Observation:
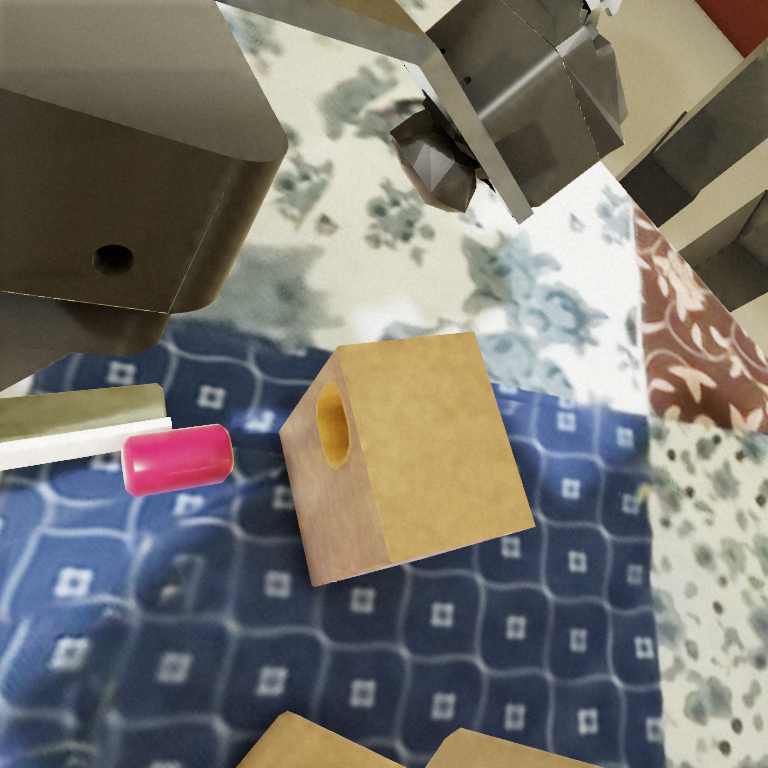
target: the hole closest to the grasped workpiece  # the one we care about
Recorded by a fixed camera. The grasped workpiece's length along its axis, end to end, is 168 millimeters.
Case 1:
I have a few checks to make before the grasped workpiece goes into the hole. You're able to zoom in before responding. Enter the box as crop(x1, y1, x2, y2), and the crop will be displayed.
crop(0, 180, 450, 630)
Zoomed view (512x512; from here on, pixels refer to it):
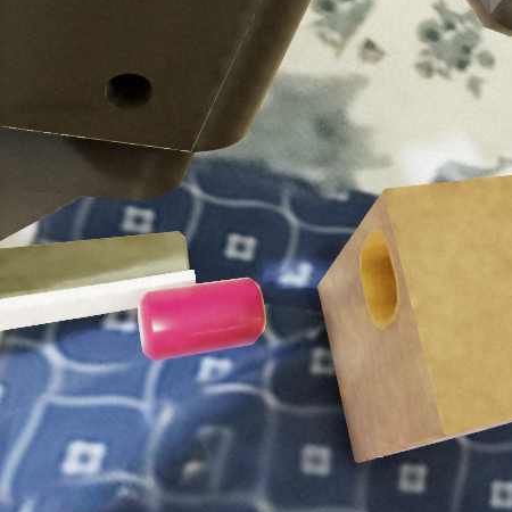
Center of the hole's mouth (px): [378, 279]
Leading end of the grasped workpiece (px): [258, 310]
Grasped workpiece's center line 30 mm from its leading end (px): [77, 334]
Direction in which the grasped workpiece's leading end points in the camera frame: [0.89, -0.09, 0.45]
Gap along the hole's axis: 24.3 mm
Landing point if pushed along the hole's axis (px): [382, 289]
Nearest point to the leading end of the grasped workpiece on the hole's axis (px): [255, 299]
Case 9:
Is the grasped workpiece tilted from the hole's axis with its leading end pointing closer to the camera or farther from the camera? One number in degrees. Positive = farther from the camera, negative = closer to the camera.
+3
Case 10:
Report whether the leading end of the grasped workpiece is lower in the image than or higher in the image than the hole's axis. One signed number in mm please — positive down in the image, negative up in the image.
+2.1
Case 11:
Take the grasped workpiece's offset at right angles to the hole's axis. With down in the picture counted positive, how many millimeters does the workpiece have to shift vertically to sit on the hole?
-2.1 mm
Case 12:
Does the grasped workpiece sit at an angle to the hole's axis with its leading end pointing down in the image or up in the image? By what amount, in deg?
Down, 2 degrees
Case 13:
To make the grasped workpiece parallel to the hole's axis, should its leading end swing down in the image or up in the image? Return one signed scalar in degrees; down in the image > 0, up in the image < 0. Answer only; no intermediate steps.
-2
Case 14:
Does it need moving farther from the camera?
Yes.
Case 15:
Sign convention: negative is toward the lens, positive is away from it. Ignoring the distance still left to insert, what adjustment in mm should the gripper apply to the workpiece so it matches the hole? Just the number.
1.8
